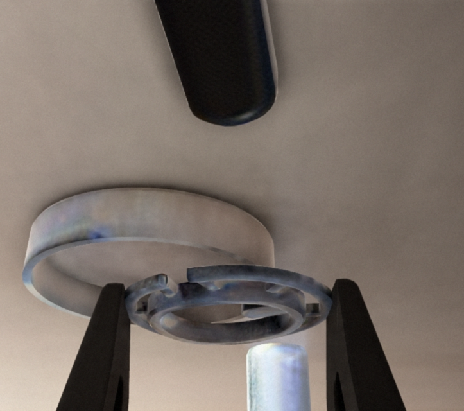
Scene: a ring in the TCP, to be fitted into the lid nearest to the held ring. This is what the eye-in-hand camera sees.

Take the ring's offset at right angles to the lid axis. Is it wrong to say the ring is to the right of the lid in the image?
No
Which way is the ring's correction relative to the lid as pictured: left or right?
Left
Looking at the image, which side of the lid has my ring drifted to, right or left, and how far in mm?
Right, 13.8 mm
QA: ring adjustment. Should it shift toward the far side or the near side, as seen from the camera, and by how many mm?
Far side, 4.7 mm
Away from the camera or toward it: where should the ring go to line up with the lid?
Away from it
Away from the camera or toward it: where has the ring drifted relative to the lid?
Toward it
